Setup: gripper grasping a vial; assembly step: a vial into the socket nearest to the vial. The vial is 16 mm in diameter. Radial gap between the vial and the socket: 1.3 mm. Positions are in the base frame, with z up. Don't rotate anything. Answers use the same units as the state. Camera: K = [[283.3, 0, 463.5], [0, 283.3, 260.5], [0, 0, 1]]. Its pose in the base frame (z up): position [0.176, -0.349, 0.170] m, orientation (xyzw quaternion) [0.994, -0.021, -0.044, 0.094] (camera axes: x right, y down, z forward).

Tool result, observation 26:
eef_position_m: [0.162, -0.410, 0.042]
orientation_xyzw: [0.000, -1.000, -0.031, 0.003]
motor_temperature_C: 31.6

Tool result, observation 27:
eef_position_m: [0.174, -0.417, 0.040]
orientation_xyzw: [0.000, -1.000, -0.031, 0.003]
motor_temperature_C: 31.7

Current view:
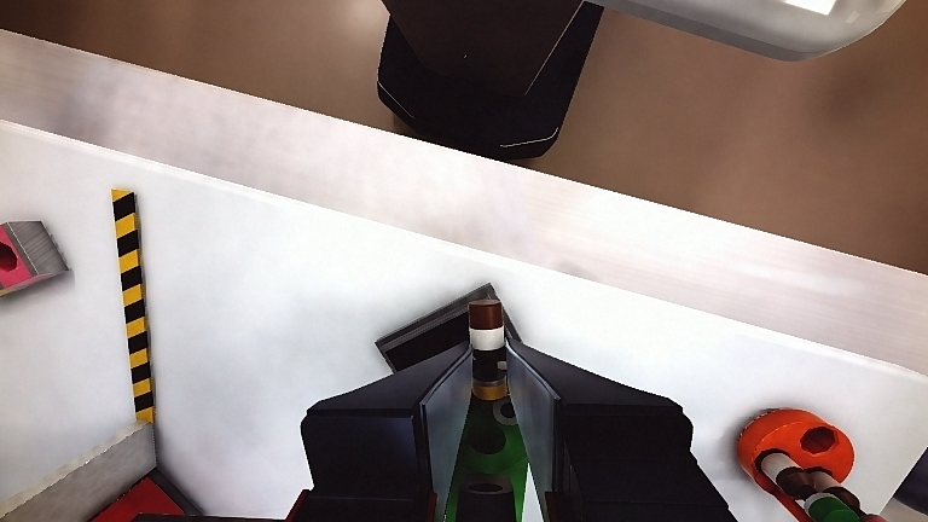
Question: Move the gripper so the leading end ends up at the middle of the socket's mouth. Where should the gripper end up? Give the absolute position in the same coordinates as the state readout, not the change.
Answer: [0.172, -0.438, 0.044]

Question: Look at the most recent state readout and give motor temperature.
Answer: 31.7 C
